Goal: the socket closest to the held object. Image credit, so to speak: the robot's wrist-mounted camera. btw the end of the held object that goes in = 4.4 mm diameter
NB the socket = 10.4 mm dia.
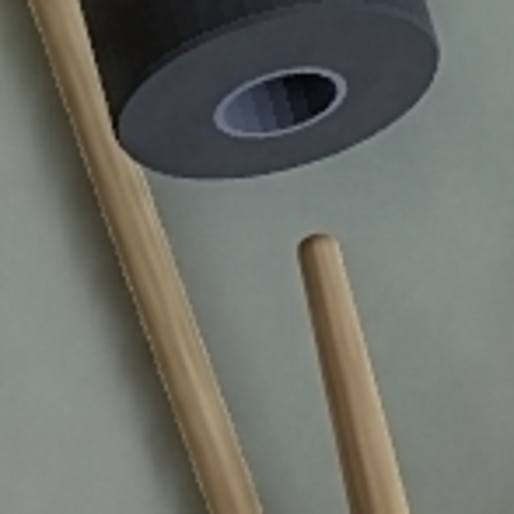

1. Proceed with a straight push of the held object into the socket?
Not yet. Tilt the held object's tail end 3° to the right and 3° nearer to the camera, pivoting on its leading end. Then push it straight in.
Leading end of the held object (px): [314, 235]
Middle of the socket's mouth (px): [281, 104]
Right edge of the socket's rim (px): [337, 88]
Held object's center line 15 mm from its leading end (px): [353, 400]
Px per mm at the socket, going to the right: 11.3
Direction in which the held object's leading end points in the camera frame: [-0.23, -0.97, 0.09]
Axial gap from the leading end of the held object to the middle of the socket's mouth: 12.5 mm
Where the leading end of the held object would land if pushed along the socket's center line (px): [277, 105]
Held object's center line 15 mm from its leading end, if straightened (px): [360, 397]
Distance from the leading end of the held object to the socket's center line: 0.4 mm
